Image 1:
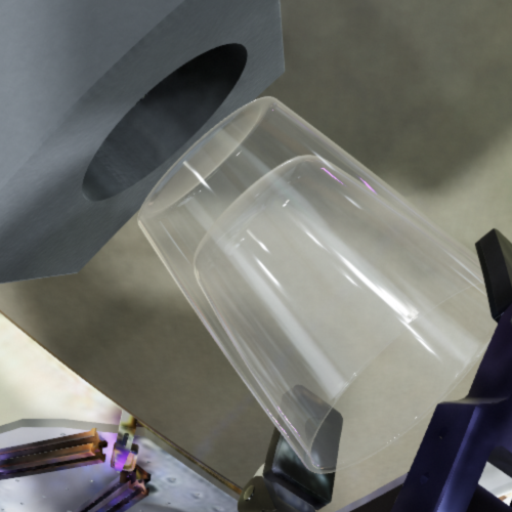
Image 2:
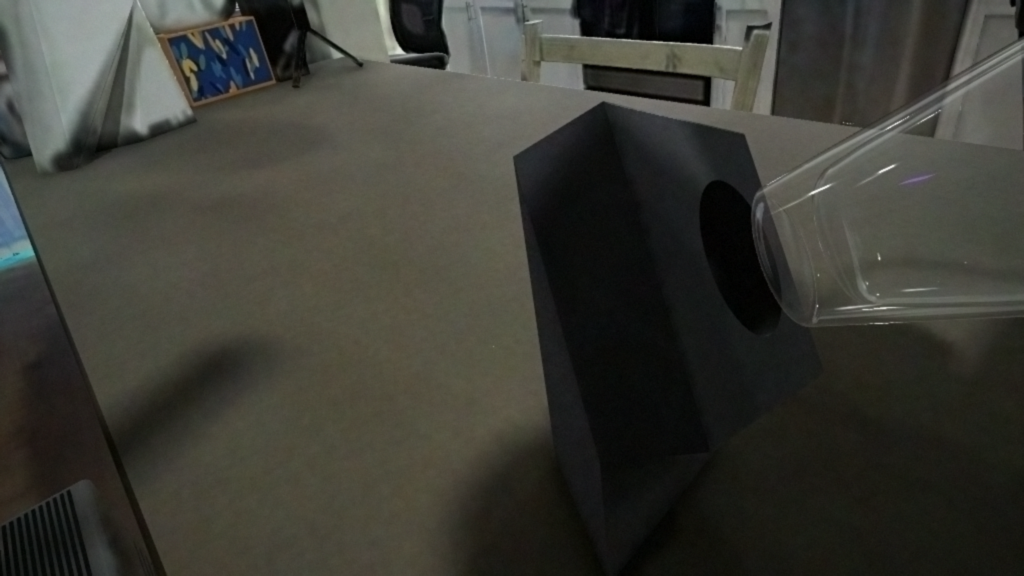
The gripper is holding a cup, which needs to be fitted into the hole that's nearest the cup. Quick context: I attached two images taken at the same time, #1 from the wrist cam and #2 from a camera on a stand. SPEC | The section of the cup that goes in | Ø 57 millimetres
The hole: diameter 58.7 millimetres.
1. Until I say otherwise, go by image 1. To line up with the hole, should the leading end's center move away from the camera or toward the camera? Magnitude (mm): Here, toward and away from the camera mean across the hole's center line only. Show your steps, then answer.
Image 1: leading end at [204, 159], hole at [166, 124]
Image 2: leading end at [785, 255], hole at [743, 256]
Let g be the gap along the axis, d the offset away from image 1's camera, and s the offset to the right in image 1
s ≈ 1.0 mm
In image 1 it looks 14.1 mm out along the axis: 0.96 g + 0.28 d = 14.1
In image 2 it looks 4.2 mm across the axis (down is positive): 1.0 d + 0.08 s = 4.2
Solving: g = 13.5 mm, d = 4.1 mm
So: Toward, 4.1 mm
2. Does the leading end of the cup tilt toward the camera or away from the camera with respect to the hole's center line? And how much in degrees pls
Toward, 1°
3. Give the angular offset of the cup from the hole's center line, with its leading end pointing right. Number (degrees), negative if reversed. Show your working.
Leading end at [204, 159]
50 mm back along its center line: [330, 293]
If it were straight, that would be at [331, 292]
The difference has a component of 1.5 px left
At about 3.69 px/mm, that's 1.5 / 3.69 = 0.4 mm
Its tail end leans asin(0.4 / 50) = 0° that way
So: 0
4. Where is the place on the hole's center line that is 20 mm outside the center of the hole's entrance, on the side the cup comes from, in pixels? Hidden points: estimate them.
[216, 177]
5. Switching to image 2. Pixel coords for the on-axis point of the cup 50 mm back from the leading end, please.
[959, 204]
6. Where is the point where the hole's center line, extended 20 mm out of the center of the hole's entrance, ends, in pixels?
[799, 238]
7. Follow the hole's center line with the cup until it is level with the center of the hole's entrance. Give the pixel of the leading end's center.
[748, 267]
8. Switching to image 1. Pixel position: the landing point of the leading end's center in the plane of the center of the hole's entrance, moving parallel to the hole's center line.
[172, 125]
